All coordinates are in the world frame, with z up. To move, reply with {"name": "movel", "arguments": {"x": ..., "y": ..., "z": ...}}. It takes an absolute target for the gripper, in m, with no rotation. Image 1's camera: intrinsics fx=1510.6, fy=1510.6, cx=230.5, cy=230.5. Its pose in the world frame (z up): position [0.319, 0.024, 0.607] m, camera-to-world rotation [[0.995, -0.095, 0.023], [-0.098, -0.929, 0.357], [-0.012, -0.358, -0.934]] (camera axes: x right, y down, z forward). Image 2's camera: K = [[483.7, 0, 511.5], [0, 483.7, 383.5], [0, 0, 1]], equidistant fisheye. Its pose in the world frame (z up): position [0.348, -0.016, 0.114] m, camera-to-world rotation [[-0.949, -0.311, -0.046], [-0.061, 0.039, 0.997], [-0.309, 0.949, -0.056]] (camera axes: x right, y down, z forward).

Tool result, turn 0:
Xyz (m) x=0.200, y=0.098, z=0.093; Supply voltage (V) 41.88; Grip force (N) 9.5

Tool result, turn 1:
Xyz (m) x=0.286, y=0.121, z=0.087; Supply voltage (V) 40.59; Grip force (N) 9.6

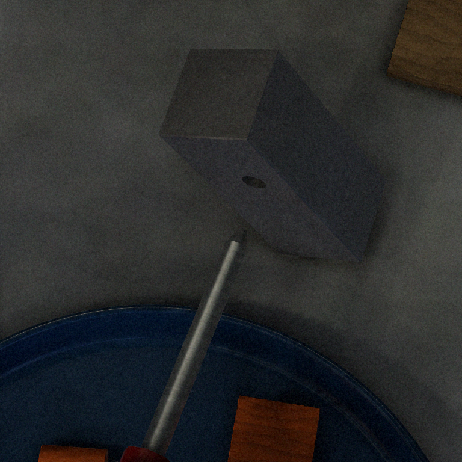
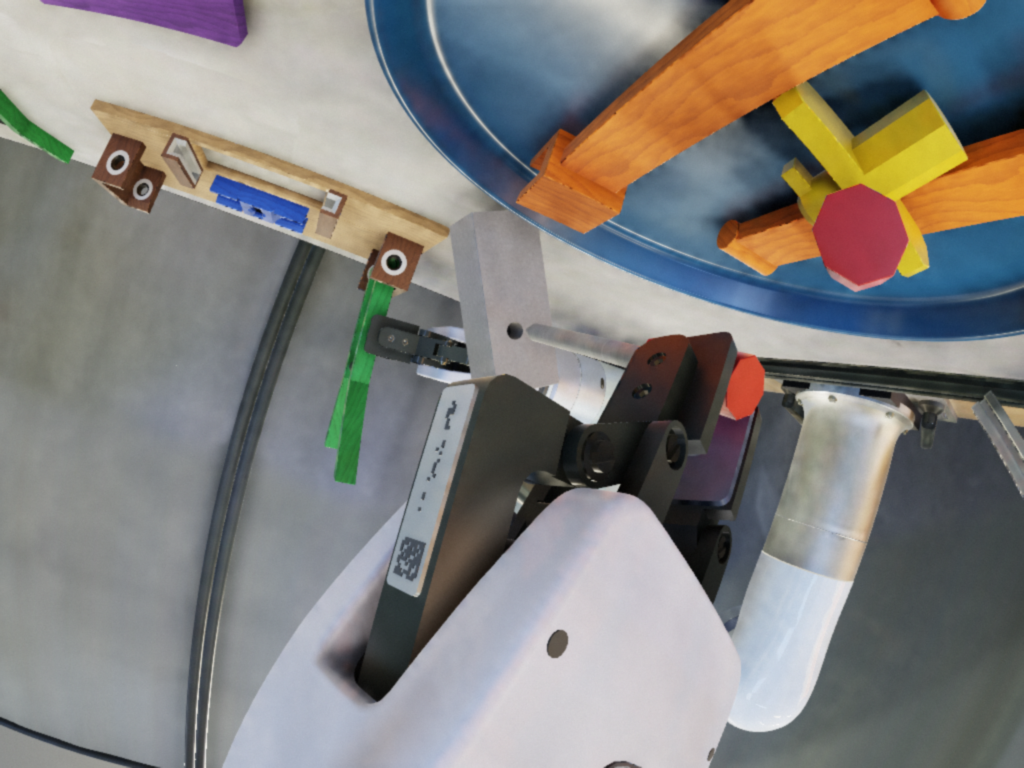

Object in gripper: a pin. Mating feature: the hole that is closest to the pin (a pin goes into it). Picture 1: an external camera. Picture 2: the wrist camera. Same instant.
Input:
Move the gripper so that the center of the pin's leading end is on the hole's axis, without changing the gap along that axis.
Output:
{"name": "movel", "arguments": {"x": 0.284, "y": 0.122, "z": 0.086}}

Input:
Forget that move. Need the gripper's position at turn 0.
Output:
x=0.200, y=0.098, z=0.093

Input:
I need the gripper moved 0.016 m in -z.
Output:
{"name": "movel", "arguments": {"x": 0.286, "y": 0.121, "z": 0.071}}

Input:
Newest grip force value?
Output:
9.6 N
